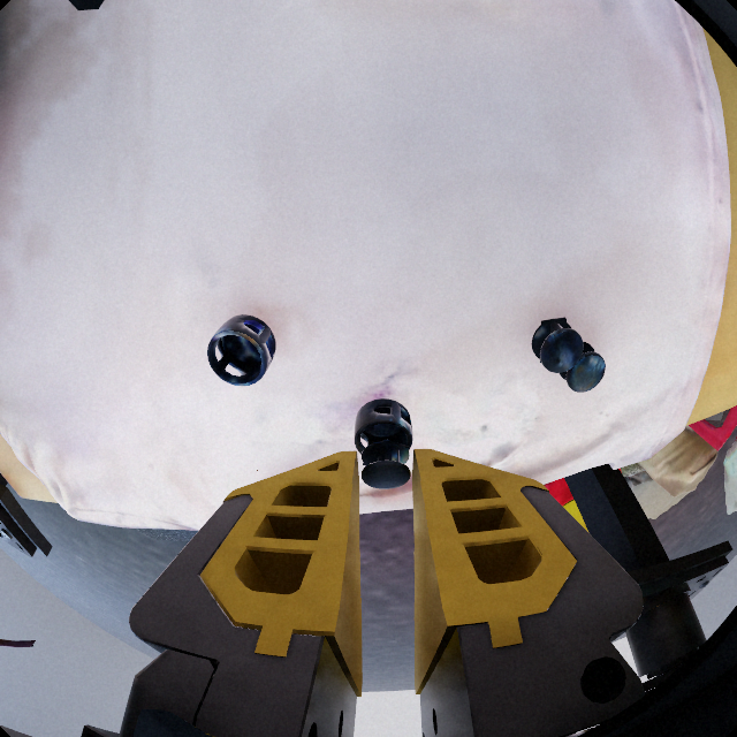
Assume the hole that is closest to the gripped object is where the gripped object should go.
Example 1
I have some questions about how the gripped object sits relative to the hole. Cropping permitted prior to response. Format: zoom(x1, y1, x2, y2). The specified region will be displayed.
zoom(330, 400, 450, 520)
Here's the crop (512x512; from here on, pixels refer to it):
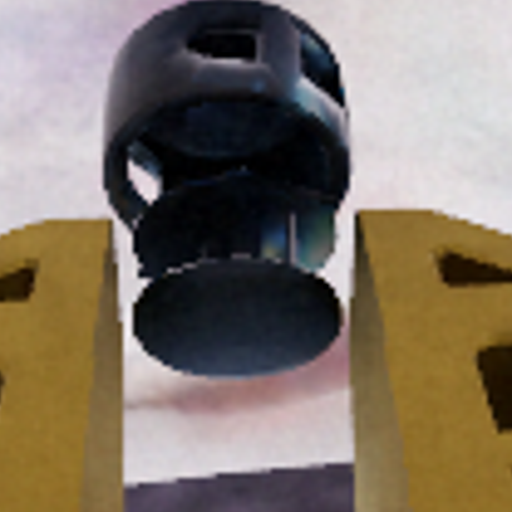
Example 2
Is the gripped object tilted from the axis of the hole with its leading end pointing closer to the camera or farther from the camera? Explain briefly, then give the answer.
If it were straight, the gripped object would be seen about 45° from end-on
It's seen about 56° from end-on
Its rear end leans 56 - 45 = 11° farther from the camera, so its leading end points closer to the camera
Answer: Closer
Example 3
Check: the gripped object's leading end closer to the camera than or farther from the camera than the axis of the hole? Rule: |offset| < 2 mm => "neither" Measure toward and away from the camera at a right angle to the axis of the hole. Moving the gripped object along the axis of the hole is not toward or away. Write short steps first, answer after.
Leading end at (234, 232), hole at (227, 183)
Gap along the axis ≈ 1.9 mm
Pushed straight in, it lands at (234, 212)
Its miss has a component of 28.6 px farther from the camera
Scale that way ≈ 11.02 px/mm
Offset = 28.6 / 11.02 = 2.6 mm
Answer: Farther
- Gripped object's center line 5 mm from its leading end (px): (236, 297)
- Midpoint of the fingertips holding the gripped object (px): (234, 259)
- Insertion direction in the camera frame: [0.02, -0.51, 0.86]
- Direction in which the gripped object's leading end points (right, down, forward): [0.01, -0.67, 0.74]
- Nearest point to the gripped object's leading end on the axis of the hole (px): (227, 203)
